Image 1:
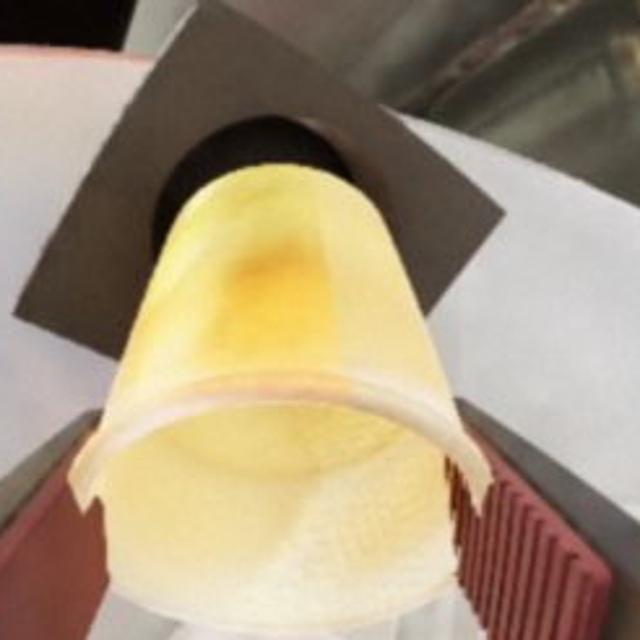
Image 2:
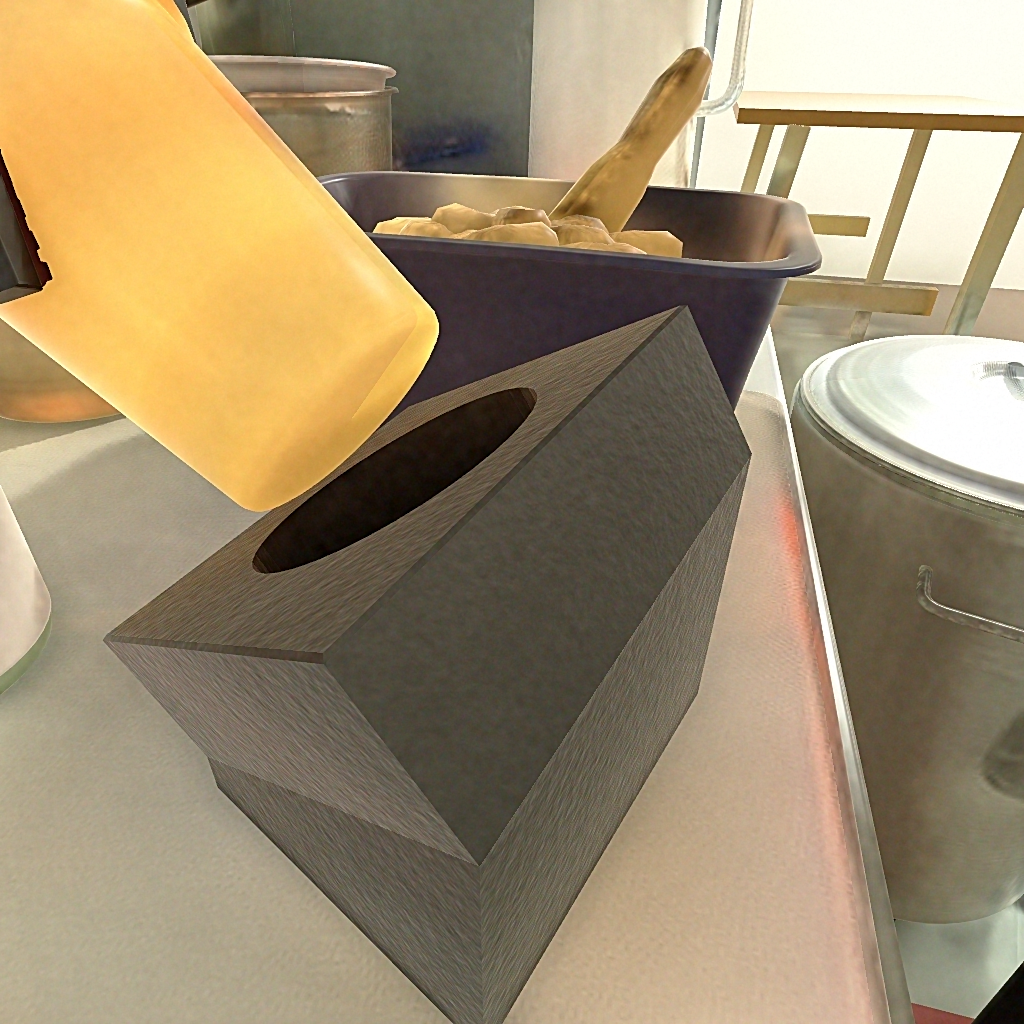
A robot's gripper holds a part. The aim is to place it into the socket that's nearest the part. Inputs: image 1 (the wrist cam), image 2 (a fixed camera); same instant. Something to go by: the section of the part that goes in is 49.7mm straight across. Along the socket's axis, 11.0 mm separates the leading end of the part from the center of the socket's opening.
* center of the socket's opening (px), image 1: x=278, y=235
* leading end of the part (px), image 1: x=279, y=256
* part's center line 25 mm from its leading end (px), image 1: x=280, y=330
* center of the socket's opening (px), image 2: x=394, y=471
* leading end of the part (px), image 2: x=351, y=419
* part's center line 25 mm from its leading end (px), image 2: x=243, y=318
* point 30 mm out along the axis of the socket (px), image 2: x=292, y=313
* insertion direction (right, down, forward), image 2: [0.48, 0.81, 0.33]
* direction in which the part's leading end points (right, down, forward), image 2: [0.73, 0.69, 0.01]
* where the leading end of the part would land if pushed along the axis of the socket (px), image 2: x=385, y=472
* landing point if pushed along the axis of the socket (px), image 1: x=267, y=246
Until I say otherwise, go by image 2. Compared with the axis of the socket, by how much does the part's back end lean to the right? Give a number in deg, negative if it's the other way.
-14
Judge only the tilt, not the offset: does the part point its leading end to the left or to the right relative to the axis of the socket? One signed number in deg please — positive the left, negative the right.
-14
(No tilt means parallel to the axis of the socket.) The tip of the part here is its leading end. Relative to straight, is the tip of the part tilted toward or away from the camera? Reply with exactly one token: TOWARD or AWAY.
TOWARD
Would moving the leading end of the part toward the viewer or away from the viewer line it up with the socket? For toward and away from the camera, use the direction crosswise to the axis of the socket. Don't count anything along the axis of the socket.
toward
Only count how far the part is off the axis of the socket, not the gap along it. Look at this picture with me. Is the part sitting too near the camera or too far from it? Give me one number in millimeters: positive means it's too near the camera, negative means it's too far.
-3 mm
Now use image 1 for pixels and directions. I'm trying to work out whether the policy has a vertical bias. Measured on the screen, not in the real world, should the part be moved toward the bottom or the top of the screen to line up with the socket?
Top
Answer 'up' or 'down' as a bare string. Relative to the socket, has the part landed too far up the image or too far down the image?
down
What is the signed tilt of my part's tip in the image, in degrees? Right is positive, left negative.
12°
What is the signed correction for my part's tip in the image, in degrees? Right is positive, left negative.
-12°
